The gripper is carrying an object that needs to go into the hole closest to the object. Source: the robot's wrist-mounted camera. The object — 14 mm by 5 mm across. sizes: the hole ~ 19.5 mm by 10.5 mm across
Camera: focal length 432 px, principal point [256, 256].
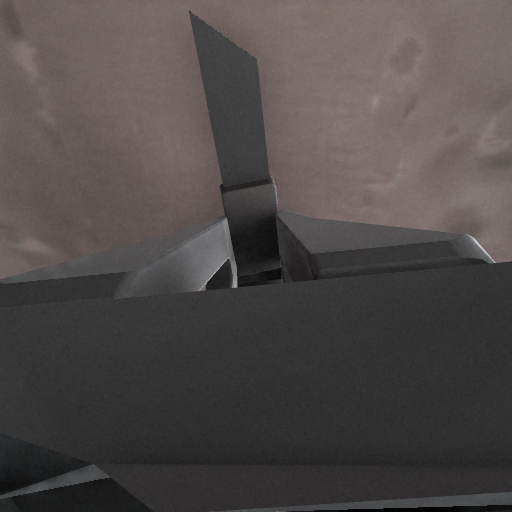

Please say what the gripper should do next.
Roll the object 7 degrees clockwise, as seen from its tail end. Then guide it straight in.

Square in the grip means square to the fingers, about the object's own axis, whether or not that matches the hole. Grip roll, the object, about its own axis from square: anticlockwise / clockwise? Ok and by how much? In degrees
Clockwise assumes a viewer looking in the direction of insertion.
anticlockwise, 9 degrees

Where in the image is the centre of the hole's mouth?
[260, 269]

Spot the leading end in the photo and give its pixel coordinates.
[259, 267]

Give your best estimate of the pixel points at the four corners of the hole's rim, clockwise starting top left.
[228, 261], [290, 254], [294, 277], [228, 285]

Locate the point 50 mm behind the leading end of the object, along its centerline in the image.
[235, 106]

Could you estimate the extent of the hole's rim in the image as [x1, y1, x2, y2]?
[228, 254, 294, 285]

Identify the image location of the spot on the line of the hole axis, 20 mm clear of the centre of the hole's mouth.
[253, 215]

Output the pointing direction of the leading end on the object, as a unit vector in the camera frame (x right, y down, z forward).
[0.11, 0.73, 0.67]

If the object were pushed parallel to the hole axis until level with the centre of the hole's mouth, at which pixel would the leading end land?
[259, 270]
